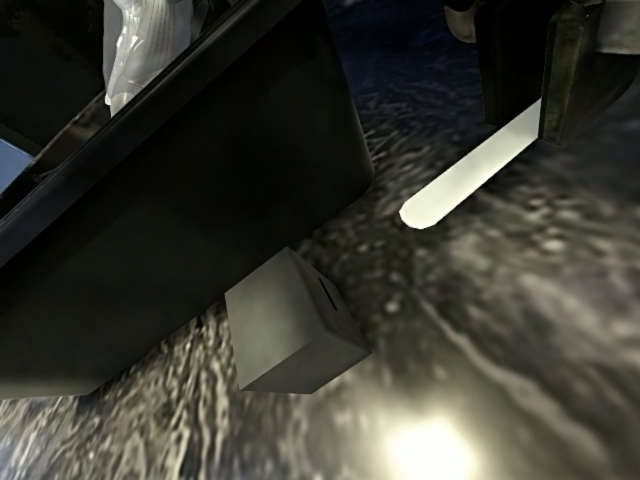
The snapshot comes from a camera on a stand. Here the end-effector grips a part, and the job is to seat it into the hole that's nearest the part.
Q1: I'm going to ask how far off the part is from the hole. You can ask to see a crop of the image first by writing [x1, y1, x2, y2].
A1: [230, 50, 600, 420]
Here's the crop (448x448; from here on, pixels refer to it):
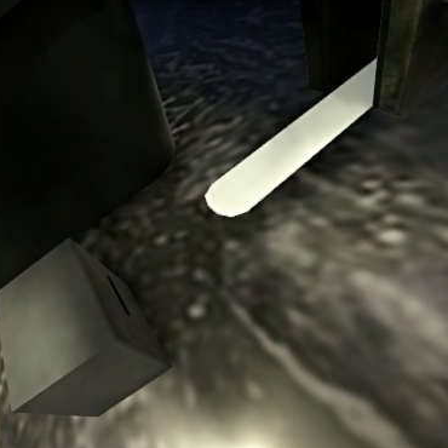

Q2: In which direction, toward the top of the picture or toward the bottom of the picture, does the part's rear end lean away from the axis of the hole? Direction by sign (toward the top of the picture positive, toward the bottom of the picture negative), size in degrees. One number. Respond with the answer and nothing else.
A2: 4

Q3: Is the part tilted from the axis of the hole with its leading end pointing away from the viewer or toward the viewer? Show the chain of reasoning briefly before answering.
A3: Leading end at [213, 210]
30 mm back along its center line: [305, 133]
If it were straight, that would be at [315, 136]
The difference has a component of 5.1 px away from the viewer
At about 2.46 px/mm, that's 5.1 / 2.46 = 2.1 mm
Its rear end leans asin(2.1 / 30) = 4° that way, so its leading end points toward the viewer
Answer: toward

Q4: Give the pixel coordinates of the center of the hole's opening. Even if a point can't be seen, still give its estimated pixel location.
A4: [117, 294]

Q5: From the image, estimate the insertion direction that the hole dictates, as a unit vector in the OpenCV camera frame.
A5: [-0.79, 0.60, 0.11]

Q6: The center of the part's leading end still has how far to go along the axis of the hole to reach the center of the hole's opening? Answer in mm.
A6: 33.0 mm

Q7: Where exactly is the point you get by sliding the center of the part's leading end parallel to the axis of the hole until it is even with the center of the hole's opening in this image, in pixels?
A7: [110, 284]
